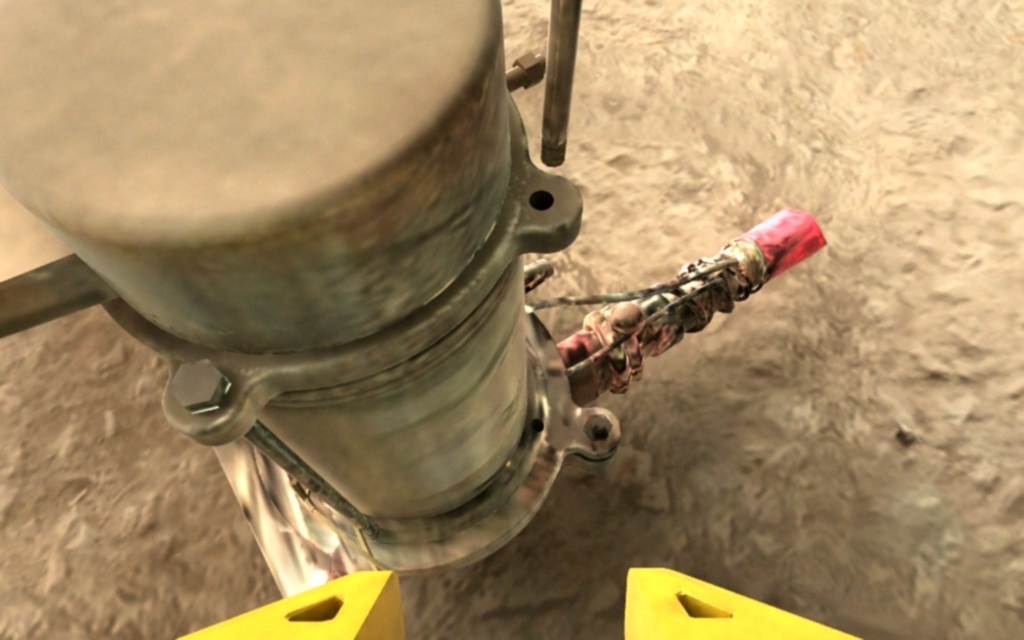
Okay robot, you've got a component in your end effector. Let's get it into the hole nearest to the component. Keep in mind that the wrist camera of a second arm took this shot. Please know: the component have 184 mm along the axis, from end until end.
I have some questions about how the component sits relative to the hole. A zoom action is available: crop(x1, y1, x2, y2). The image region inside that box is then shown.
crop(440, 0, 690, 250)
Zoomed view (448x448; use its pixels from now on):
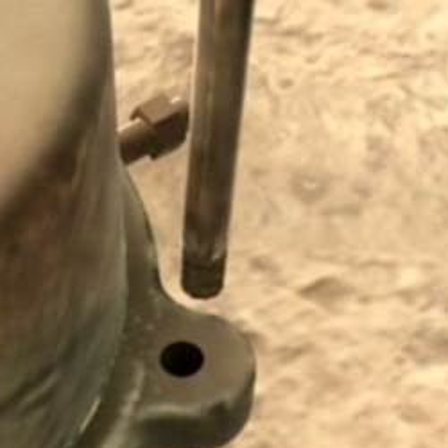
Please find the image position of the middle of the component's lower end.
[201, 285]
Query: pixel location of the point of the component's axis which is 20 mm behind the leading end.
[212, 158]
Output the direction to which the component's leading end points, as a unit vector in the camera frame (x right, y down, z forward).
[-0.01, 0.47, 0.88]
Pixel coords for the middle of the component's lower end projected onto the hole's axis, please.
[183, 281]
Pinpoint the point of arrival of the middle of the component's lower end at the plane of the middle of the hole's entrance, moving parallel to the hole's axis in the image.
[198, 363]
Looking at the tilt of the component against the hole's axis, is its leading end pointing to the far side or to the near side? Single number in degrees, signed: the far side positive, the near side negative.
-2
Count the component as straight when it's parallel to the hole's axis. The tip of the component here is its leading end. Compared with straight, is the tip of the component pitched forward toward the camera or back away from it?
The tip is pitched forward toward the camera.
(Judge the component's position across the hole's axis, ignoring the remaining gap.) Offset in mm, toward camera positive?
0.6 mm
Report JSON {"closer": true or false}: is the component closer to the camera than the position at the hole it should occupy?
{"closer": true}
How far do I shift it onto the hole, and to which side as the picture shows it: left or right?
2.3 mm to the left
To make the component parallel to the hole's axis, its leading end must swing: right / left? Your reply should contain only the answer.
right
